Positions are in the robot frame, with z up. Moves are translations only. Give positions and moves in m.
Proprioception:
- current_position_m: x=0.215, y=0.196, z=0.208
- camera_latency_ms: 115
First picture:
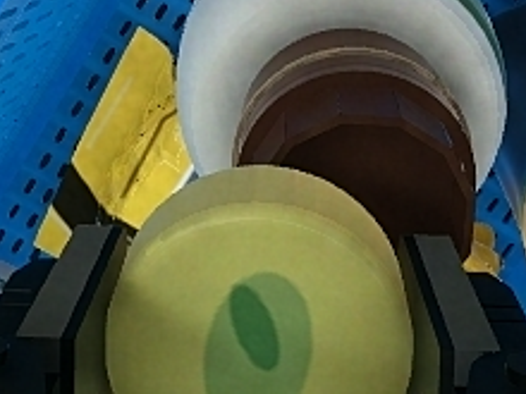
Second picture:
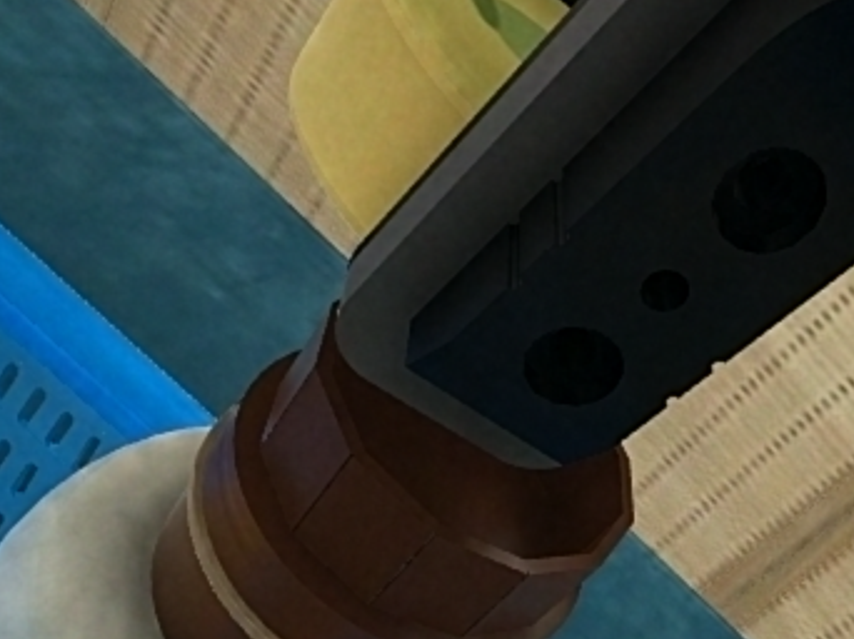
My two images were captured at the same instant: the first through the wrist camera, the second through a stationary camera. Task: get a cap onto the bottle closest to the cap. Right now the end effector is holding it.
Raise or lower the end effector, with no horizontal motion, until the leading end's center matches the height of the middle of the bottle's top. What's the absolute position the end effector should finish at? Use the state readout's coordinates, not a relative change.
x=0.215, y=0.196, z=0.199
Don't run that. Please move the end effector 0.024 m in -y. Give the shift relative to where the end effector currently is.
x=0.000, y=-0.024, z=0.000
